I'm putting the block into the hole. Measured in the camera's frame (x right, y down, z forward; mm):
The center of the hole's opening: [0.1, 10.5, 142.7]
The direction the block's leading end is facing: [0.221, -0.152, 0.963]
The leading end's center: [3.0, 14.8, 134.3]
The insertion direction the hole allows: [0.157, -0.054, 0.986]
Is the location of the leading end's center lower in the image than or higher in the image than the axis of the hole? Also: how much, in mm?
Lower, 3.8 mm

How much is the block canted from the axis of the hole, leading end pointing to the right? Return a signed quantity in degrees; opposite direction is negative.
+3.8

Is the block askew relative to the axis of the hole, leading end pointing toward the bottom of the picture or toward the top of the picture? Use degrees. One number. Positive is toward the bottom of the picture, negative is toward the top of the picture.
-5.7

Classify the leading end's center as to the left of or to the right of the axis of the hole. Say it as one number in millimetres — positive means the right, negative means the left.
+4.3
